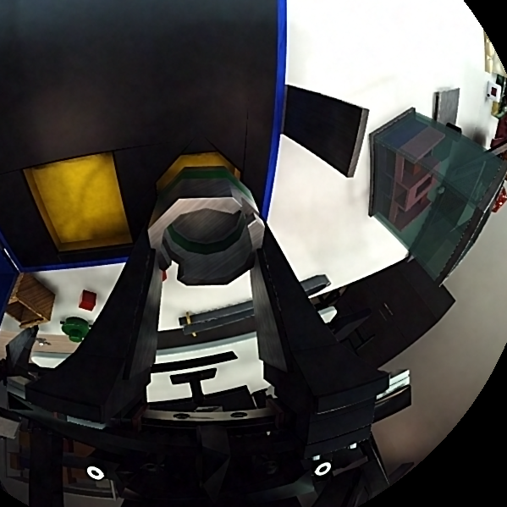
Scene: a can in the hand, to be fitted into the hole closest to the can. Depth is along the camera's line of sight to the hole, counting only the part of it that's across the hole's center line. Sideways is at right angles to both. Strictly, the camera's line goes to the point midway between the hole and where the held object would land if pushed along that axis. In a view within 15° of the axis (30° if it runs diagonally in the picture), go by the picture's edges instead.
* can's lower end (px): x=205, y=207
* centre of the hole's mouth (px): x=200, y=194
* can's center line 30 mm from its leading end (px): x=206, y=248
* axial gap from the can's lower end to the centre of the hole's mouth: 11.8 mm
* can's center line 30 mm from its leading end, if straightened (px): x=223, y=252
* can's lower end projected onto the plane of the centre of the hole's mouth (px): x=199, y=194
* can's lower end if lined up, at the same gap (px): x=205, y=206
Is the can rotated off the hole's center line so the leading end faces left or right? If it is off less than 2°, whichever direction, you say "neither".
right
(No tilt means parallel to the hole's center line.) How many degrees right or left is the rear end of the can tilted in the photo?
10° left.
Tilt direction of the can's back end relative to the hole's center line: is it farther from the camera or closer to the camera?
closer
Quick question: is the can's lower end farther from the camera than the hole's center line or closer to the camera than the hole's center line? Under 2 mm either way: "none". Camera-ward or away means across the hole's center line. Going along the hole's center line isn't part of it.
none
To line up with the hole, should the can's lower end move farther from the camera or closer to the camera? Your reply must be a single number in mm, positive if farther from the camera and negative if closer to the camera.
-0.4
